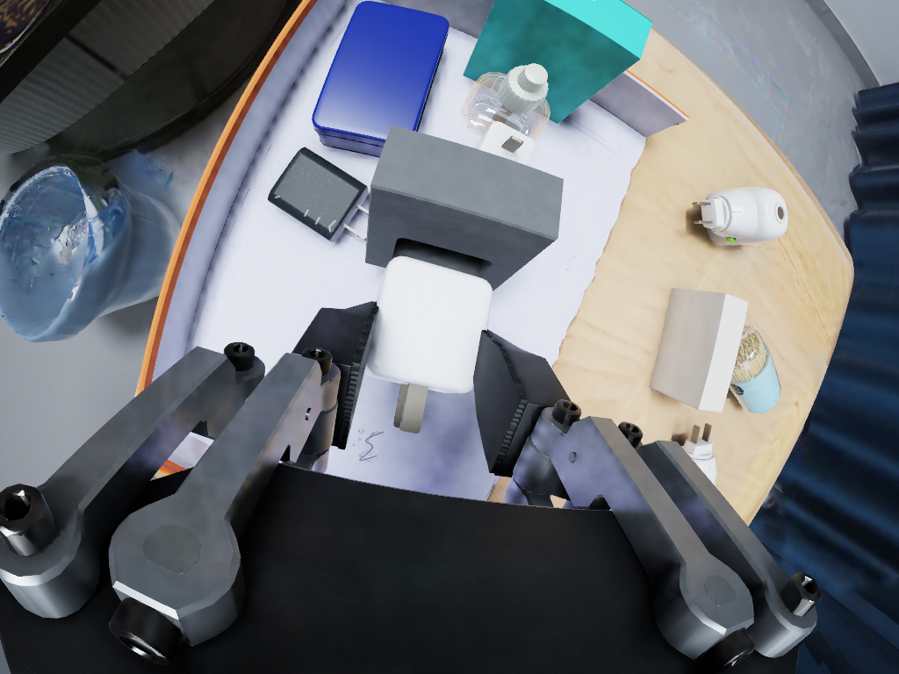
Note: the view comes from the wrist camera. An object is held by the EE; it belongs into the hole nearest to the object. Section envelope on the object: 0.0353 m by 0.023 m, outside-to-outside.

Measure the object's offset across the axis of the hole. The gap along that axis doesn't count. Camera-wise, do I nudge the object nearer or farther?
farther
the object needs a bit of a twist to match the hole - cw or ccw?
ccw
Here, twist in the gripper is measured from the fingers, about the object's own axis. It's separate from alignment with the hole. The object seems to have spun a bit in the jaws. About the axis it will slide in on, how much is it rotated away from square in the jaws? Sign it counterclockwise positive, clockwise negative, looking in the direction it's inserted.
-6.3°
